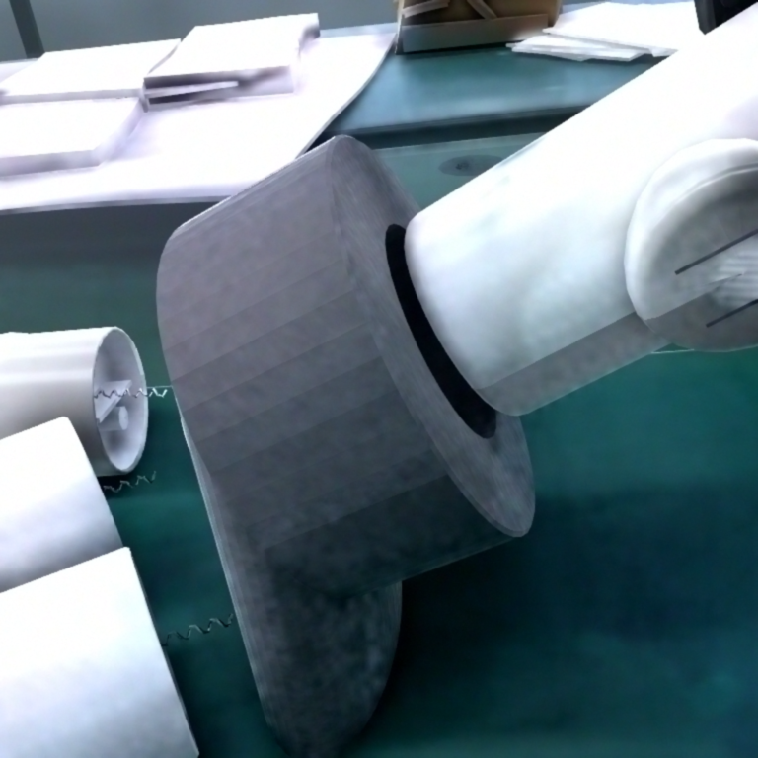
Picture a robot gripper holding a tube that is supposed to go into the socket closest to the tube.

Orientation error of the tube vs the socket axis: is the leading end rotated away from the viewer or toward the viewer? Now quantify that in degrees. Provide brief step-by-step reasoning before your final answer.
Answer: If it were straight, the tube would be seen about 78° from end-on
It's seen about 74° from end-on
Its tail end leans 78 - 74 = 4° toward the viewer, so its leading end points away from the viewer
Final answer: away, 4 degrees
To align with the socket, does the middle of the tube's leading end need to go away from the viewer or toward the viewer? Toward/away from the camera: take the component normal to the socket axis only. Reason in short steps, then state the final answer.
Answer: Leading end at (460, 320), socket at (444, 330)
Gap along the axis ≈ 2.6 mm
Pushed straight in, it lands at (449, 325)
Its miss has a component of 6.5 px away from the viewer
Scale that way ≈ 1.13 px/mm
Offset = 6.5 / 1.13 = 5.8 mm
Final answer: toward
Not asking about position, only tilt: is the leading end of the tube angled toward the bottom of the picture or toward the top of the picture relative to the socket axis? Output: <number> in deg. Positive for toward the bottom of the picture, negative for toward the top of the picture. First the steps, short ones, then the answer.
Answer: Leading end at (460, 320)
50 mm back along its center line: (698, 188)
If it were straight, that would be at (705, 205)
The difference has a component of 18.0 px toward the top of the picture
At about 5.54 px/mm, that's 18.0 / 5.54 = 3.2 mm
Its tail end leans asin(3.2 / 50) = 4° that way, so its leading end points toward the bottom of the picture
Final answer: 4
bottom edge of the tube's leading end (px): (512, 415)
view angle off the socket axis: 77 degrees
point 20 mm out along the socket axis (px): (538, 286)
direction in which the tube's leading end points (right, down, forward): [-0.81, 0.44, 0.38]
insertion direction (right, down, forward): [-0.86, 0.40, 0.31]
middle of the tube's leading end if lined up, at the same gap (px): (456, 324)
